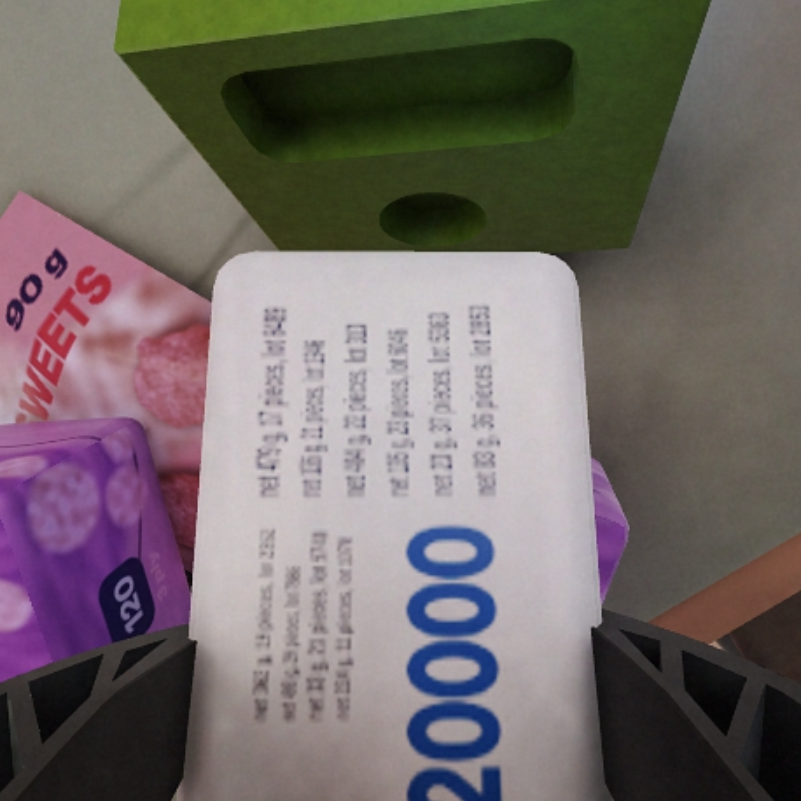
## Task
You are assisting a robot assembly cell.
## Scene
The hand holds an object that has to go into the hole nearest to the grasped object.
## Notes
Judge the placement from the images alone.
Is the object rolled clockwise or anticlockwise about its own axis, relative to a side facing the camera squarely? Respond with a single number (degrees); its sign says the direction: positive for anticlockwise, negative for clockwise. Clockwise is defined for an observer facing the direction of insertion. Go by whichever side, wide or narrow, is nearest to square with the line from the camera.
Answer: 0
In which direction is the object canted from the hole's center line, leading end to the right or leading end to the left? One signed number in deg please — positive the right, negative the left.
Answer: -1
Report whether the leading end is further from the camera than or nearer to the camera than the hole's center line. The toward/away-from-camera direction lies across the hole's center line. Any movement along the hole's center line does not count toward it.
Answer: Further
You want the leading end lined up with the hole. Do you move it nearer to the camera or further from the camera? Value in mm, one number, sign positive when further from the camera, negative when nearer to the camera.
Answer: -3.8
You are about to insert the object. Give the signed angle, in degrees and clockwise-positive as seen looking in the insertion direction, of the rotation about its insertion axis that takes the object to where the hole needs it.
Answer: -11°
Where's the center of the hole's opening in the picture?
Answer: x=400, y=108
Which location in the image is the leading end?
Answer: x=397, y=268
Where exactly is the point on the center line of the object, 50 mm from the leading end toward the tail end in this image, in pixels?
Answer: x=397, y=525
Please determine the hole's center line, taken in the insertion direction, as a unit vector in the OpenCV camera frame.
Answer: [0.01, -0.97, 0.23]
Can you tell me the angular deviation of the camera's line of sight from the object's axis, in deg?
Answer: 65 deg
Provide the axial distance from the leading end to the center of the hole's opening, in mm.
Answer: 33.5 mm
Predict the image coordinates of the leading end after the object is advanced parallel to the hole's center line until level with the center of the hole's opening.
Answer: x=400, y=121
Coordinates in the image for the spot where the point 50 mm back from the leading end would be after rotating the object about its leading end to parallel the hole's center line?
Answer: x=393, y=525
